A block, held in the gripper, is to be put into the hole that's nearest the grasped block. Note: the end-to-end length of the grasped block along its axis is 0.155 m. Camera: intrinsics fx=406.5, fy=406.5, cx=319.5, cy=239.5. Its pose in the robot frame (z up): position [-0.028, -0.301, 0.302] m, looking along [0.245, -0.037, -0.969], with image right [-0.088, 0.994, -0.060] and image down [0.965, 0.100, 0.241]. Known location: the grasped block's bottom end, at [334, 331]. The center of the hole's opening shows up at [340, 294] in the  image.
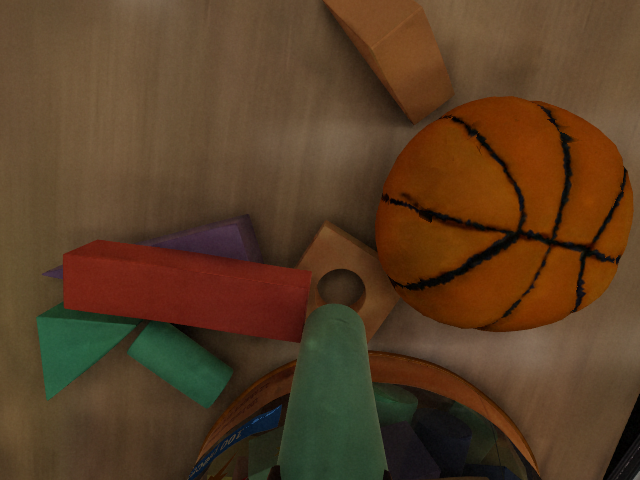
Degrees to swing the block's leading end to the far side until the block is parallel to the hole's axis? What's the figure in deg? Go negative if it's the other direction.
-1.1
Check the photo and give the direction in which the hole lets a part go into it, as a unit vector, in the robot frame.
[0.00, 0.00, -1.00]
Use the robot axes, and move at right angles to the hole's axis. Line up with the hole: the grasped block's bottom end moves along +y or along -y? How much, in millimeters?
+y, 2 mm
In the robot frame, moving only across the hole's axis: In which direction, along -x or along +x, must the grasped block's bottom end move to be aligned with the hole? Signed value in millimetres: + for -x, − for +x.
2
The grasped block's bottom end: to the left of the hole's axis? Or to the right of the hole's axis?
Left
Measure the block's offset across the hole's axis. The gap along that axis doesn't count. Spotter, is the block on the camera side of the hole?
No
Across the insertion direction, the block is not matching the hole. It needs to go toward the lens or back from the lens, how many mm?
Toward the lens, 2 mm.
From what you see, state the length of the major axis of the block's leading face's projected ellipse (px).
62 px
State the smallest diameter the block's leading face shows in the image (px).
56 px
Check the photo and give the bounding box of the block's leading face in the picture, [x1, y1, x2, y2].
[303, 302, 365, 359]
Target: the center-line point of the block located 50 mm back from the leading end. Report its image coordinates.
[333, 377]
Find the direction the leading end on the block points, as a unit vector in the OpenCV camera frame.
[0.04, -0.22, 0.97]
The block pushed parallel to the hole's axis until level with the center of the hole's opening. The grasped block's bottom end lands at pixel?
[336, 296]
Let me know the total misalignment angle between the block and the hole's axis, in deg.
1.5 deg
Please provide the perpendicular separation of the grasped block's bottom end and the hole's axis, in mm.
3 mm
